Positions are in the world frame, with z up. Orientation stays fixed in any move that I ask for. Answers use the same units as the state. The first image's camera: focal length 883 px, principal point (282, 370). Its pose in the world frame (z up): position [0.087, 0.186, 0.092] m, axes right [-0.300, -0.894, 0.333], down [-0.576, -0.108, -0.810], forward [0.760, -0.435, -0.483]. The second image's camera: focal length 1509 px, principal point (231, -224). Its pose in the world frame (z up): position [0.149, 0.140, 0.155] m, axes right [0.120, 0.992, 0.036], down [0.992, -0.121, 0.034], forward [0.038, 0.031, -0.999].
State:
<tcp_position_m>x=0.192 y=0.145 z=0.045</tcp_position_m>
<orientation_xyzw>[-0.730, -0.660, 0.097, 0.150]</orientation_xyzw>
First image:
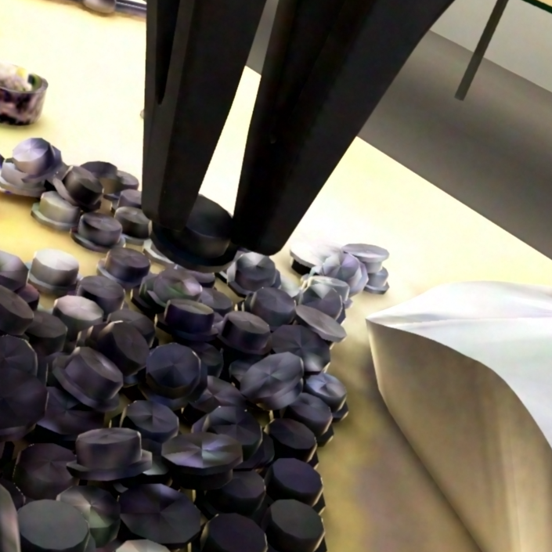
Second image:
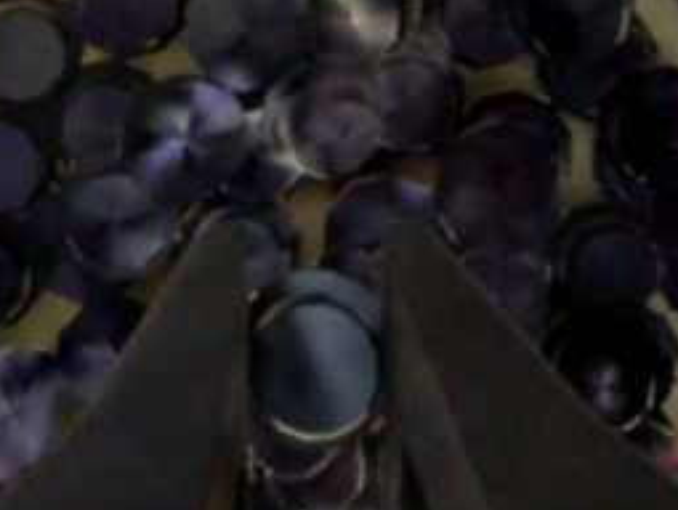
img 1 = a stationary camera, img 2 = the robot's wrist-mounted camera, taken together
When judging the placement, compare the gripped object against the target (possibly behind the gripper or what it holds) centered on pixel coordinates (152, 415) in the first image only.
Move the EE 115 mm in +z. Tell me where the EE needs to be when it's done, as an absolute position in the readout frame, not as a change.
x=0.192 y=0.145 z=0.160
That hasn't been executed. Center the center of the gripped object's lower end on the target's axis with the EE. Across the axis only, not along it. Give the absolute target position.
x=0.197 y=0.140 z=0.045
